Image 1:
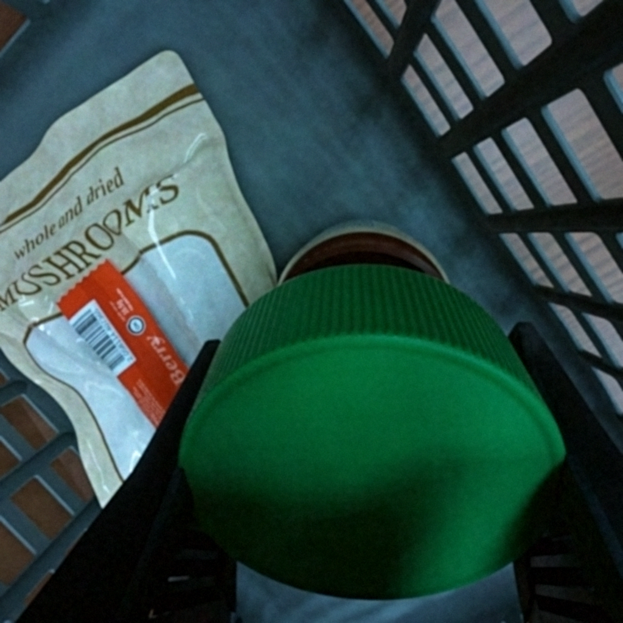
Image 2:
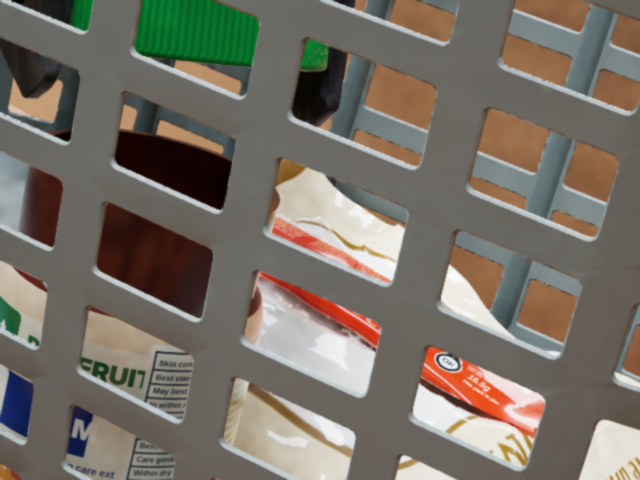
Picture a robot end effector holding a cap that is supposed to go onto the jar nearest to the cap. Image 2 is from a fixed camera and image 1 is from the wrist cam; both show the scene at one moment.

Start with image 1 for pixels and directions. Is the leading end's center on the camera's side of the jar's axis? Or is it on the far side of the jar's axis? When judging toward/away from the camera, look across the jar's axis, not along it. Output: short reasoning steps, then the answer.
Image 1: leading end at (360, 403), jar at (361, 346)
Image 2: leading end at (179, 53), jar at (157, 171)
Let g be the gap along the axis, d the offset away from image 1's camera, and s the offset to the right in image 1
s ≈ -0.6 mm
In image 1 it looks 12.8 mm out along the axis: 0.32 g + 0.95 d + 0.01 s = 12.8
In image 2 it looks 27.2 mm out along the axis: 0.95 g + 0.29 d - 0.12 s = 27.2
Solving: g = 27.2 mm, d = 4.3 mm
Final answer: Far side

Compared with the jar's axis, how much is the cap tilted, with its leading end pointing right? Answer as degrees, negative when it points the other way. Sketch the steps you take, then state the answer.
Leading end at (360, 403)
20 mm back along its center line: (363, 476)
If it were straight, that would be at (360, 454)
The difference has a component of 2.7 px right
At about 5.57 px/mm, that's 2.7 / 5.57 = 0.5 mm
Its tail end leans asin(0.5 / 20) = 1° that way, so its leading end points left
Final answer: -1

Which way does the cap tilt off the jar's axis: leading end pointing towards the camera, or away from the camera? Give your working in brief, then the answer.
If it were straight, the cap would be seen about 26° from end-on
It's seen about 41° from end-on
Its tail end leans 41 - 26 = 15° away from the camera, so its leading end points towards the camera
Final answer: Towards
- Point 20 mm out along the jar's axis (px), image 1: (362, 373)
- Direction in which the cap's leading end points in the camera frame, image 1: [0.07, -0.47, 0.88]
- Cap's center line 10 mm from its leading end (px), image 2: (183, 9)
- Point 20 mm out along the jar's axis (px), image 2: (175, 89)
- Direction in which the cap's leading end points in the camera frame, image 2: [-0.11, 0.99, 0.13]
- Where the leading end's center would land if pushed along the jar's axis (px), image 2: (154, 164)
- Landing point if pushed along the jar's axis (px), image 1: (359, 360)
